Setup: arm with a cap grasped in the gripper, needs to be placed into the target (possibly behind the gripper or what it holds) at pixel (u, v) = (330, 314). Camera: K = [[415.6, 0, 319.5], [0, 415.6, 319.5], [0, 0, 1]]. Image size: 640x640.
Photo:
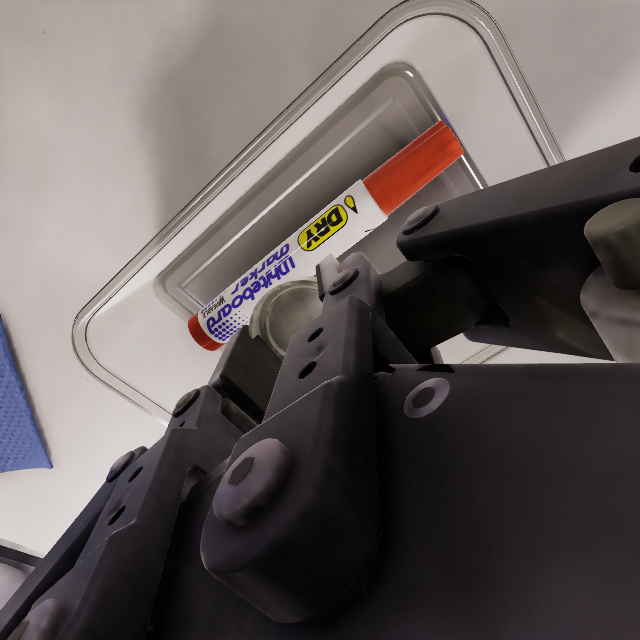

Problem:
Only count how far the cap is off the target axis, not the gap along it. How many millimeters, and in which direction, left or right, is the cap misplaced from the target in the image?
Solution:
9 mm, left
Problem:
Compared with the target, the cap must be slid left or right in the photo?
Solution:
Right
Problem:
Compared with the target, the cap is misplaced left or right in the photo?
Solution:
Left
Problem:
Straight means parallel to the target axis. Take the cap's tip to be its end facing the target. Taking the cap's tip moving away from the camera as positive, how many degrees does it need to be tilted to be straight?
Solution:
-16°
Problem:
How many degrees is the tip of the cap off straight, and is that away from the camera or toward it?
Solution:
16°, away from the camera
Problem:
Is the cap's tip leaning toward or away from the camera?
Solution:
It's leaning away from the camera.
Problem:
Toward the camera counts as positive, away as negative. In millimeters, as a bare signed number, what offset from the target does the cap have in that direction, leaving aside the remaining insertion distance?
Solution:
1
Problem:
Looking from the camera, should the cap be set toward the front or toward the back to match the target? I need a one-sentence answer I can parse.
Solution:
It should be set toward the back.
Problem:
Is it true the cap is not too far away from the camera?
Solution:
Yes
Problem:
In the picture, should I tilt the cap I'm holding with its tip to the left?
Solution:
Yes
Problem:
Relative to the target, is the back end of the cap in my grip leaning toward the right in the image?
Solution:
No
